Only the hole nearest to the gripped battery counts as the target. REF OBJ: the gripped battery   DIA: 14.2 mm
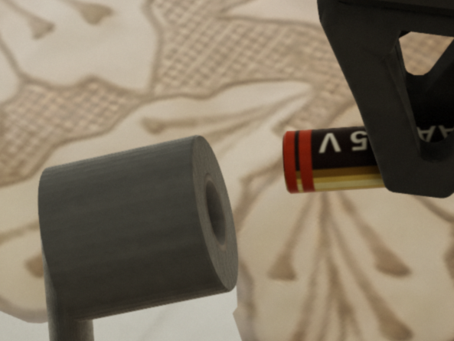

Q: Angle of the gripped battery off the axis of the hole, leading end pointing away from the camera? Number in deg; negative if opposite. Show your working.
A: Leading end at (285, 162)
10 mm back along its center line: (329, 159)
If it were straight, that would be at (328, 153)
The difference has a component of 0.6 px farther from the camera
At about 0.75 px/mm, that's 0.6 / 0.75 = 0.8 mm
Its rear end leans asin(0.8 / 10) = 5° that way, so its leading end points closer to the camera
=> -5

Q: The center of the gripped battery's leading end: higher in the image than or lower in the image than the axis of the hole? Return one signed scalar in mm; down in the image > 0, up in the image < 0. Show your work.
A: Leading end at (285, 162), hole at (215, 212)
Gap along the axis ≈ 19.4 mm
Pushed straight in, it lands at (202, 180)
Its miss has a component of 34.4 px up in the image
Scale that way ≈ 4.38 px/mm
Offset = 34.4 / 4.38 = 7.9 mm
=> -7.9

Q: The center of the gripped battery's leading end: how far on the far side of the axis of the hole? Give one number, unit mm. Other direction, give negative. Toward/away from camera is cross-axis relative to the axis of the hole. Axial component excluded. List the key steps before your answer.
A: Leading end at (285, 162), hole at (215, 212)
Gap along the axis ≈ 19.4 mm
Pushed straight in, it lands at (202, 180)
Its miss has a component of 6.1 px closer to the camera
Scale that way ≈ 0.93 px/mm
Offset = 6.1 / 0.93 = 6.6 mm
=> -6.6

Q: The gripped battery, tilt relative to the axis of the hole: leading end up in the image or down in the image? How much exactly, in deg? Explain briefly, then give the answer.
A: Leading end at (285, 162)
10 mm back along its center line: (329, 159)
If it were straight, that would be at (328, 153)
The difference has a component of 6.3 px down in the image
At about 4.46 px/mm, that's 6.3 / 4.46 = 1.4 mm
Its rear end leans asin(1.4 / 10) = 8° that way, so its leading end points up in the image
=> up, 8°

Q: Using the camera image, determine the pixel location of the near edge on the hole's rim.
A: (208, 214)

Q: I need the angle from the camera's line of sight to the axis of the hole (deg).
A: 78°
